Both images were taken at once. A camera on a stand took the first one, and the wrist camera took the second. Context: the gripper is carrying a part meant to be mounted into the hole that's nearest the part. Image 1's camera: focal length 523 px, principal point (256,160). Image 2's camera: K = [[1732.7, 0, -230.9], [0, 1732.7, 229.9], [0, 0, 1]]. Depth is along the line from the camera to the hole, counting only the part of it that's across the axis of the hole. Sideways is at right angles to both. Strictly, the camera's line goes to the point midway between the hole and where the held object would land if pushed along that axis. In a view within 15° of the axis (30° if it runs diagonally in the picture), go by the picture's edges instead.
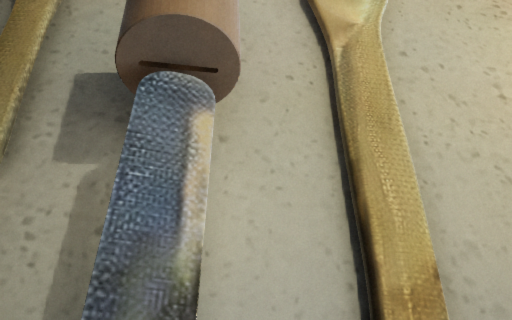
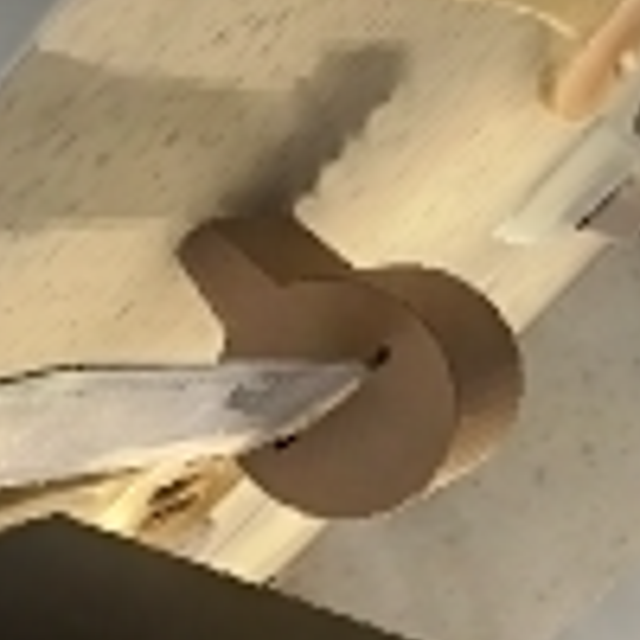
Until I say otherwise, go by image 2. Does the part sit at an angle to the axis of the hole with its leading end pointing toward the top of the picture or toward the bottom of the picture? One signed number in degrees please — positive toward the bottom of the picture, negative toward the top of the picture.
2.9

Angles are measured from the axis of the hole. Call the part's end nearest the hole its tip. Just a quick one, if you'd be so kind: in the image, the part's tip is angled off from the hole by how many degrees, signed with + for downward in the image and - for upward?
+2.9°

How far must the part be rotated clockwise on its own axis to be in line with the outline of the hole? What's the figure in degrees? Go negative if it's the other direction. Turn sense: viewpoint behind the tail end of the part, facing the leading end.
-4.6

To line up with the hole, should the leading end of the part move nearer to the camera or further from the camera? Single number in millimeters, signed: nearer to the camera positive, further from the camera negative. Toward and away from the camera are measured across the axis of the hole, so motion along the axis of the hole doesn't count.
0.3
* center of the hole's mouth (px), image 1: (178,67)
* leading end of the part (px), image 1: (178,73)
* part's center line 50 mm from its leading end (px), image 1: (164,192)
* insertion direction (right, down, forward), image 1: [-0.04, -0.76, 0.65]
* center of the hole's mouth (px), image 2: (330,399)
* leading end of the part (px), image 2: (322,402)
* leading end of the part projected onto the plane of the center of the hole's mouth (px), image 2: (328,400)
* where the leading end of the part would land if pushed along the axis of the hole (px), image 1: (179,67)

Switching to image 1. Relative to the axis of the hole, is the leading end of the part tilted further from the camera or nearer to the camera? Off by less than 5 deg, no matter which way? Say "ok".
ok

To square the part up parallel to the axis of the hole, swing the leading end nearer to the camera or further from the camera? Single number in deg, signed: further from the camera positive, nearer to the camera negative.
2.7
